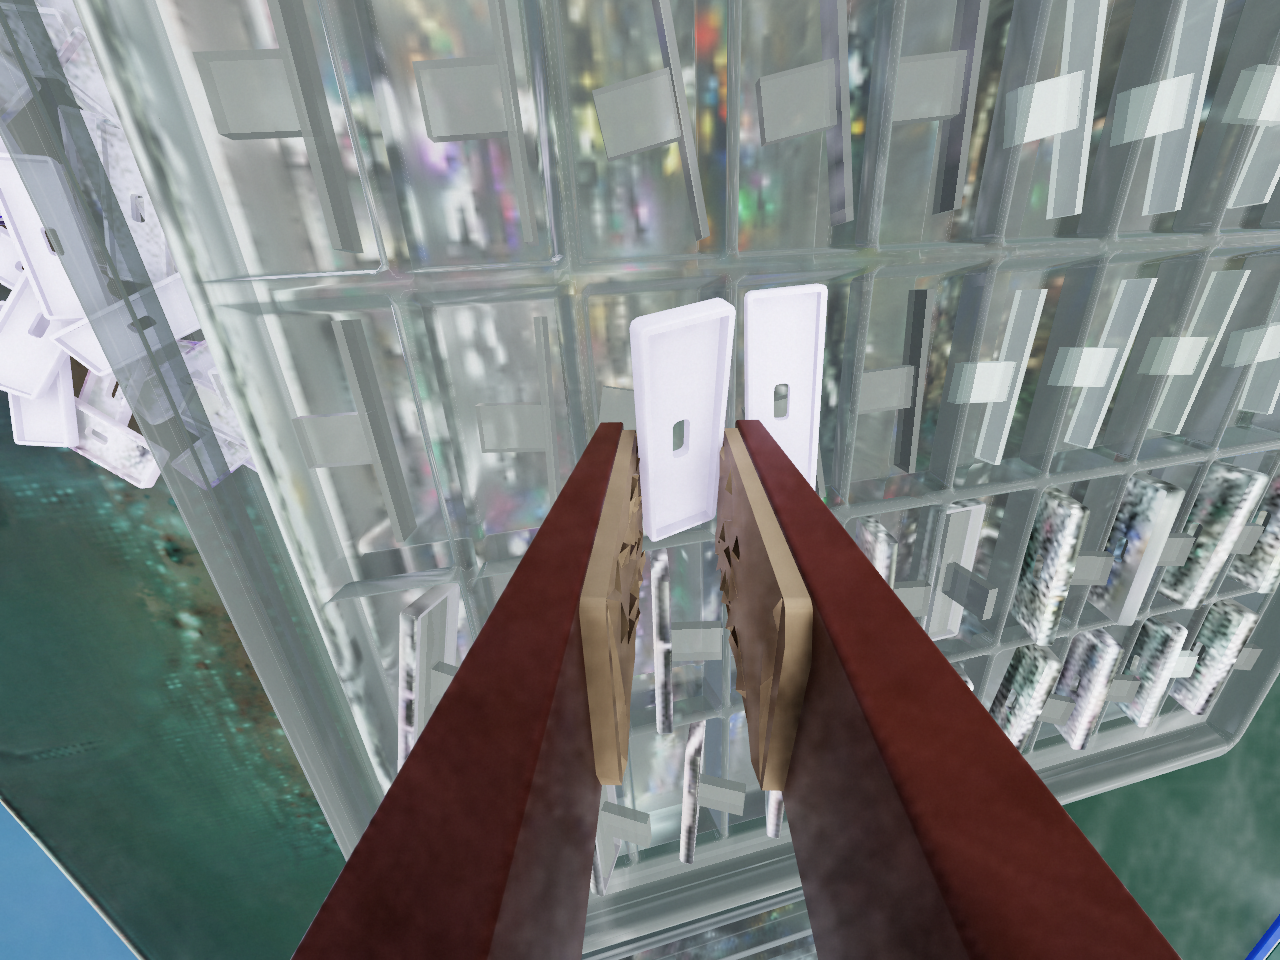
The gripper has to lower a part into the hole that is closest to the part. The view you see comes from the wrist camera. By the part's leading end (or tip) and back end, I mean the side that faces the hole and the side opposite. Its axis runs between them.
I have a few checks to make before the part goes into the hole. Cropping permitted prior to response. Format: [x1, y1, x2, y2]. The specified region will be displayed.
[360, 130, 870, 640]
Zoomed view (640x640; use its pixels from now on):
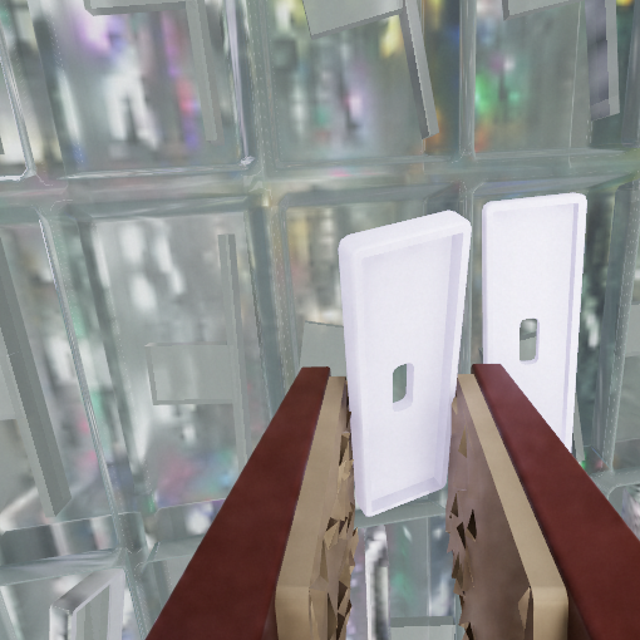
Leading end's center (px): (396, 380)
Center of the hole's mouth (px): (379, 366)
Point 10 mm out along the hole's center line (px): (402, 386)
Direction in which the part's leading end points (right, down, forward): [-0.41, -0.62, 0.67]
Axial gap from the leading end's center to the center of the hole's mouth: 9 mm
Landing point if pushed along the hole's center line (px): (376, 362)
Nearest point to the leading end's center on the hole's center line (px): (399, 384)

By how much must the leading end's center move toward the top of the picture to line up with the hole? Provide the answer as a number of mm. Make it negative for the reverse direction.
0

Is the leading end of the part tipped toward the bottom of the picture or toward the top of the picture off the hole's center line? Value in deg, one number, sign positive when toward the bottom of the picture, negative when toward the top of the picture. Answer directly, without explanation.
-20

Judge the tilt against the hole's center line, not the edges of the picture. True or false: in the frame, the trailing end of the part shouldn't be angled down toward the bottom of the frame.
True

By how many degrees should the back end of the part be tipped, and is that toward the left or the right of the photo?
13°, toward the left.

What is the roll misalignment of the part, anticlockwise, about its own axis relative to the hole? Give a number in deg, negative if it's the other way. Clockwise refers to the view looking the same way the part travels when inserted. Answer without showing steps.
7

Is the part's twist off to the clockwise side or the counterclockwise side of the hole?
counterclockwise
